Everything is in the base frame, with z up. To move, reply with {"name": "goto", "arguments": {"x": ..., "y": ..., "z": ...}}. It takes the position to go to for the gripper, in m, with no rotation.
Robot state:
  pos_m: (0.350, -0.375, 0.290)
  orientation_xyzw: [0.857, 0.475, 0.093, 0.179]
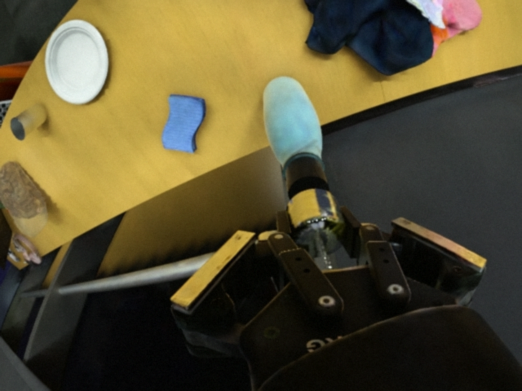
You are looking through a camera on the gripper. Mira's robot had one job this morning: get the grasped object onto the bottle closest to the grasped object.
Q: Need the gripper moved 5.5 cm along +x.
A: {"name": "goto", "arguments": {"x": 0.405, "y": -0.375, "z": 0.290}}
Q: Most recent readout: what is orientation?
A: [0.857, 0.475, 0.093, 0.179]
